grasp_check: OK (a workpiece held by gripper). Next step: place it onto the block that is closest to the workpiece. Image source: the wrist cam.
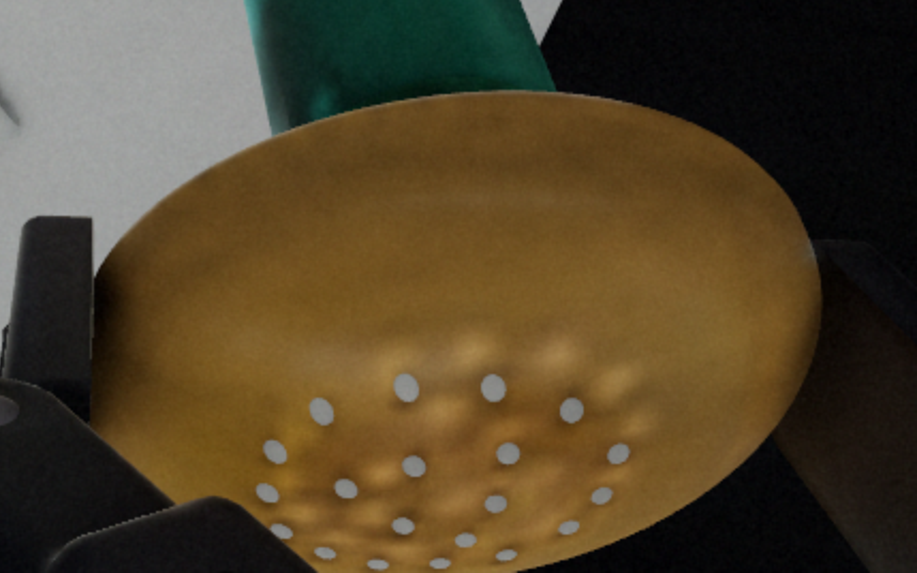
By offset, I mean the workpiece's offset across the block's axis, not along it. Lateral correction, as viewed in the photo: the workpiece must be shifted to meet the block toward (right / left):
Right
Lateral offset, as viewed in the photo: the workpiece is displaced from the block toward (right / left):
Left
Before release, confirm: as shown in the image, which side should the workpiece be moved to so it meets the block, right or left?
Right
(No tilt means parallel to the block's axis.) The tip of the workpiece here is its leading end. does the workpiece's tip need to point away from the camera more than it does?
yes
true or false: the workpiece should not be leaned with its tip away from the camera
false
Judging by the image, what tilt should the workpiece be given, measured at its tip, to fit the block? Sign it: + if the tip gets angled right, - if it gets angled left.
-4°
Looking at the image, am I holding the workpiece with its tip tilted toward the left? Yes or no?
No
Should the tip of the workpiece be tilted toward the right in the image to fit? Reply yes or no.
no
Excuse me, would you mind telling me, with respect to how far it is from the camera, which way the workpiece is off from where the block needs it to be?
Too far from the camera
